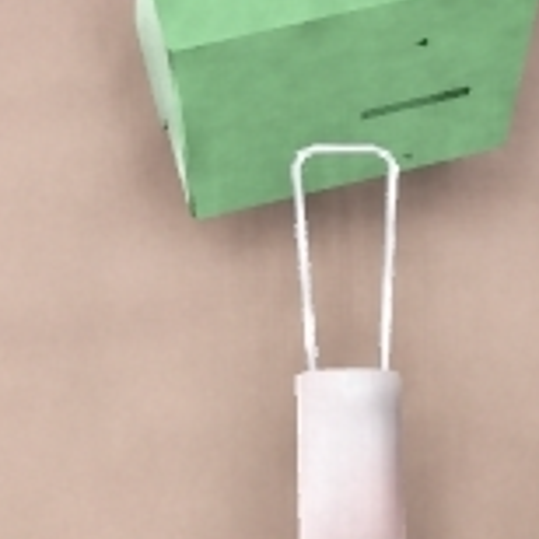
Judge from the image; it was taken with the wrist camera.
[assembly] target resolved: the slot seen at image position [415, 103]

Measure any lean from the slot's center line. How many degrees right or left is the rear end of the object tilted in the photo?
15° left.

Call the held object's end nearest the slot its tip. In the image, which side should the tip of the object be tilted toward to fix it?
Left

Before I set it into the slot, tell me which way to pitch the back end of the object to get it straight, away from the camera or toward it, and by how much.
Toward the camera by 7°

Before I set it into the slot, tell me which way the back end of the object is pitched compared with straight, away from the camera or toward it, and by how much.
Away from the camera by 7°

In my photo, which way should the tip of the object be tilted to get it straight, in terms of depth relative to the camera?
Away from the camera

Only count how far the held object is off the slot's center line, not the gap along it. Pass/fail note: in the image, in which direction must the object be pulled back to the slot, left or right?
Right

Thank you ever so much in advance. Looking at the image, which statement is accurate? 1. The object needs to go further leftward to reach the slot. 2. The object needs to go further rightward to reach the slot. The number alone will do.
2

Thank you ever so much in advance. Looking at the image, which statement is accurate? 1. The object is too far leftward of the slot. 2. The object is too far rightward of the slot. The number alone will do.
1
